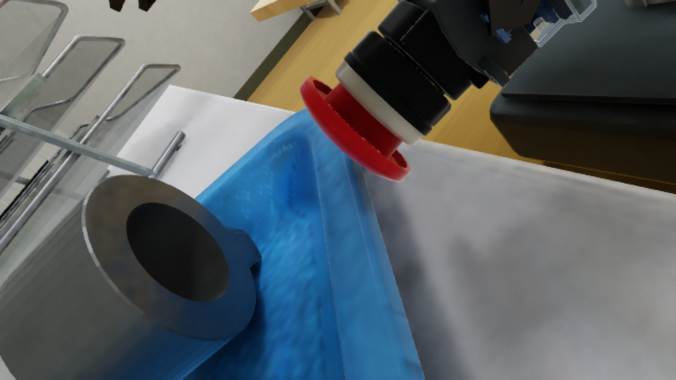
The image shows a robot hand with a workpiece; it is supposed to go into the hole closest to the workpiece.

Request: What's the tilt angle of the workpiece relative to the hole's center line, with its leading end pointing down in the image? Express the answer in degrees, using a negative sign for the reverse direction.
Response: +6

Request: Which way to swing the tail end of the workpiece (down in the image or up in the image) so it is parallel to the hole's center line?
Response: down

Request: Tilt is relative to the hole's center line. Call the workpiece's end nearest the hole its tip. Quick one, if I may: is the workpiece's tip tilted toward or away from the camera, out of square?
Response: Away

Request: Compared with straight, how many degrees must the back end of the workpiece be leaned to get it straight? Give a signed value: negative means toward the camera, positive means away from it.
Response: +2°

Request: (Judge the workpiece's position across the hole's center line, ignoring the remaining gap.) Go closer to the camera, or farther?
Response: Farther.

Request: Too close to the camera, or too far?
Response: Too close.

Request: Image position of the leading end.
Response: (342, 144)

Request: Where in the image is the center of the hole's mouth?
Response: (182, 249)

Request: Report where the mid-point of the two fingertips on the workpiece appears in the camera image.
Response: (480, 13)

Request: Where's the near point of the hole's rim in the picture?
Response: (150, 275)

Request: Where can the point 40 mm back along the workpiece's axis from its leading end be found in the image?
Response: (444, 32)

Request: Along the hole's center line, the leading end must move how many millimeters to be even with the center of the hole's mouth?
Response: 68 mm

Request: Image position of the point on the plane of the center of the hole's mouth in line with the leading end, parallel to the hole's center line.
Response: (184, 283)
